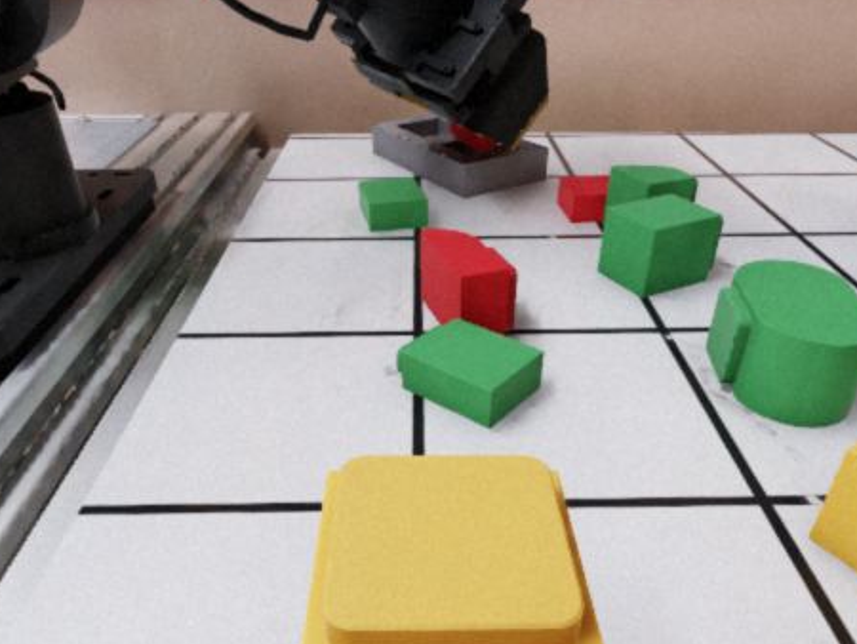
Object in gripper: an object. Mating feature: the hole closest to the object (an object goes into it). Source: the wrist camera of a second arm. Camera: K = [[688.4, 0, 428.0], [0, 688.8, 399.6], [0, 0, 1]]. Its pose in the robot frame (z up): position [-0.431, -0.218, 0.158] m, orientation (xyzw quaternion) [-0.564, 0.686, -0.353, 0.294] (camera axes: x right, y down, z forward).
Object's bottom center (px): (485, 134)
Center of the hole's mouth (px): (479, 146)
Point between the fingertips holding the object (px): (490, 127)
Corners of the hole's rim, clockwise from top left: (438, 143), (485, 135), (521, 148), (472, 158)
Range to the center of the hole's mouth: 46.0 cm
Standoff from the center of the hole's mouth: 7.9 mm
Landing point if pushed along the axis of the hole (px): (485, 147)

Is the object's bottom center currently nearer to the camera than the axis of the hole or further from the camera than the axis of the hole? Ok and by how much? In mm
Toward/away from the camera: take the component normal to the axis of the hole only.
Can't tell exactly from this view: somewhere between 12.0 mm nearer and 6.0 mm further. I'd look again from closer, or from another side.

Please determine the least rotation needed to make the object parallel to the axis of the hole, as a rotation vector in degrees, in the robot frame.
[7, 14, 0]

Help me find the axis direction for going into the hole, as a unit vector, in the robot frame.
[0.00, 0.00, -1.00]

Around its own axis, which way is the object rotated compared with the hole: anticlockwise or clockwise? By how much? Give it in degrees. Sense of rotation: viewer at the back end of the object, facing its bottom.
0.5° clockwise

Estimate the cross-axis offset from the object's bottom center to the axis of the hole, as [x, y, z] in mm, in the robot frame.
[3.1, 2.8, 0.0]

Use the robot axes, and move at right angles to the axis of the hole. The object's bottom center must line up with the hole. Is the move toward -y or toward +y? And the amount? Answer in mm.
2.8 mm +y

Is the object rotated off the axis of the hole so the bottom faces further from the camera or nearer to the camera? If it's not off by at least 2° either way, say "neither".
Further

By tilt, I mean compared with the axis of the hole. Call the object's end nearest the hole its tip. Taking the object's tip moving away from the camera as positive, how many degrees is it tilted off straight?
15.6°
